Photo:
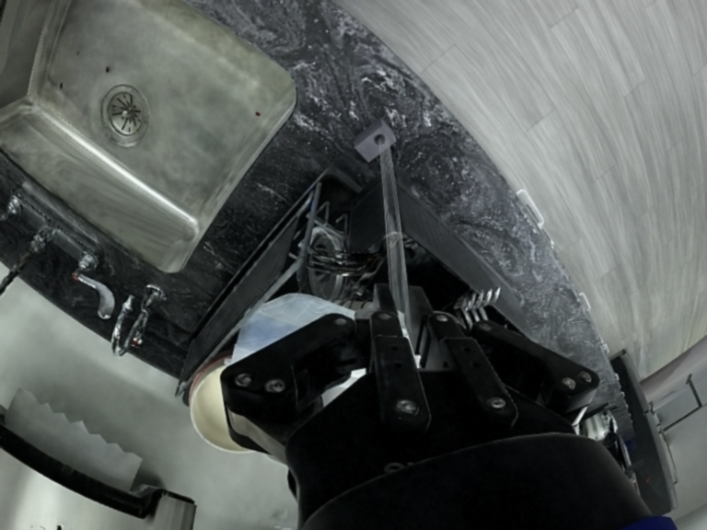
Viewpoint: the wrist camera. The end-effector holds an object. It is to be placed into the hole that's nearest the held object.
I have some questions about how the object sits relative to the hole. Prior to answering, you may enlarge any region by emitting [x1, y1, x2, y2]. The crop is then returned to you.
[320, 90, 420, 190]
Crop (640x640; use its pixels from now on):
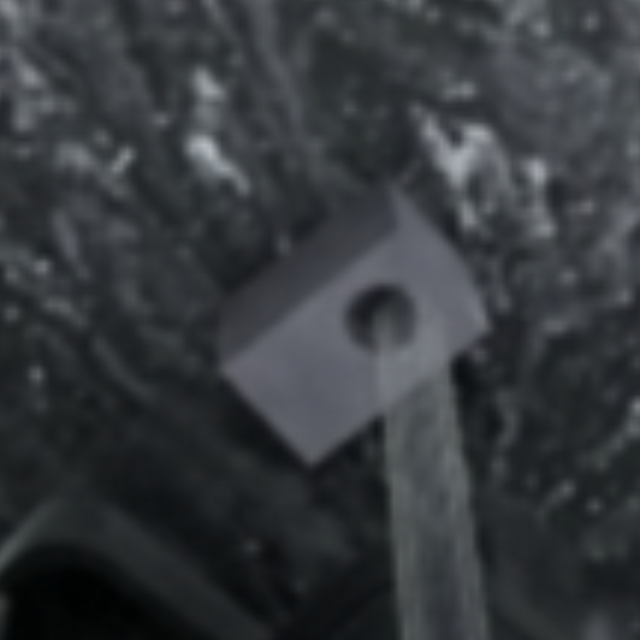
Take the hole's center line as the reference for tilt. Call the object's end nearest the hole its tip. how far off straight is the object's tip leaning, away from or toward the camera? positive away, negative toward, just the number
-6.5°
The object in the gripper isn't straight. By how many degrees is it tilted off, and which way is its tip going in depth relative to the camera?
6.5°, tip toward the camera
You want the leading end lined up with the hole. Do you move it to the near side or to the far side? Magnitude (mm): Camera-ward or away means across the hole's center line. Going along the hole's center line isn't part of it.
0 mm
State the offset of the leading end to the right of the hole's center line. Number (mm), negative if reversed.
4
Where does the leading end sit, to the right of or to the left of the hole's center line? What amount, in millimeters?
Right, 4 mm
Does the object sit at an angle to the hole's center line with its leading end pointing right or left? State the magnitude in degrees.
Right, 1.6°
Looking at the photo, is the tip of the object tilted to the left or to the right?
To the right.
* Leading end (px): (408, 320)
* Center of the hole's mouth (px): (382, 319)
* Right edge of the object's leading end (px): (440, 315)
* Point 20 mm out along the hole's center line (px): (389, 364)
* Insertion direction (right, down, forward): [0.02, -0.67, 0.75]
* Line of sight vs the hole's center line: 19.4°
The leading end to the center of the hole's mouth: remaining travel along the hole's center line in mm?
Unclear at this size: about 0 to 11 mm. A closer look would help.
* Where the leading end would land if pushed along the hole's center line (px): (407, 315)
